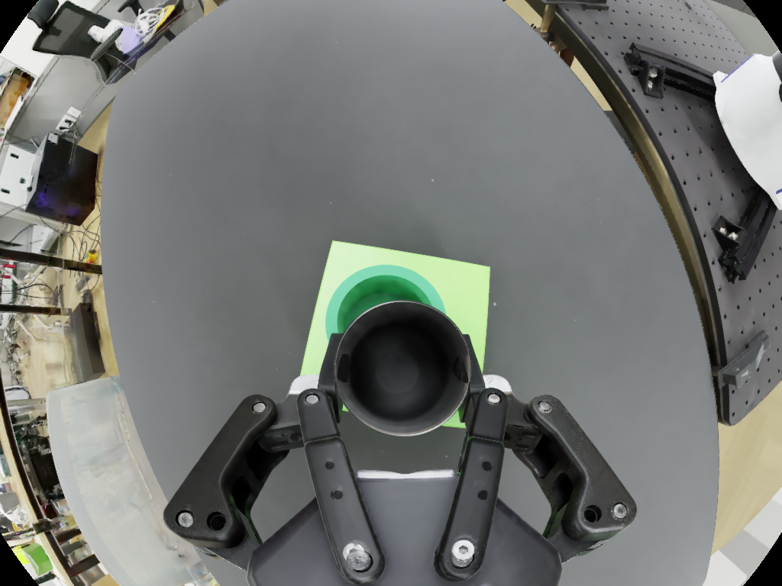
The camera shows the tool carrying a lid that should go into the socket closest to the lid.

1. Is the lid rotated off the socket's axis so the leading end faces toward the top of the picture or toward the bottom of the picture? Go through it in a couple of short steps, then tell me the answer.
Leading end at (397, 372)
50 mm back along its center line: (403, 368)
If it were straight, that would be at (404, 360)
The difference has a component of 7.6 px toward the bottom of the picture
At about 2.53 px/mm, that's 7.6 / 2.53 = 3.0 mm
Its tail end leans asin(3.0 / 50) = 3° that way, so its leading end points toward the top of the picture
Answer: Up
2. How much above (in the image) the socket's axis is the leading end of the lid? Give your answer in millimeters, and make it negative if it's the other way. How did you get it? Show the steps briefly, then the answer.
Leading end at (397, 372), socket at (386, 320)
Gap along the axis ≈ 2.9 mm
Pushed straight in, it lands at (396, 372)
Its miss has a component of 51.8 px toward the bottom of the picture
Scale that way ≈ 1.74 px/mm
Offset = 51.8 / 1.74 = 29.8 mm
Answer: -29.8
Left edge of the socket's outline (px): (337, 320)
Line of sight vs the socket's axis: 15°
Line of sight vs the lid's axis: 3°
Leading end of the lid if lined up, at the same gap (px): (386, 319)
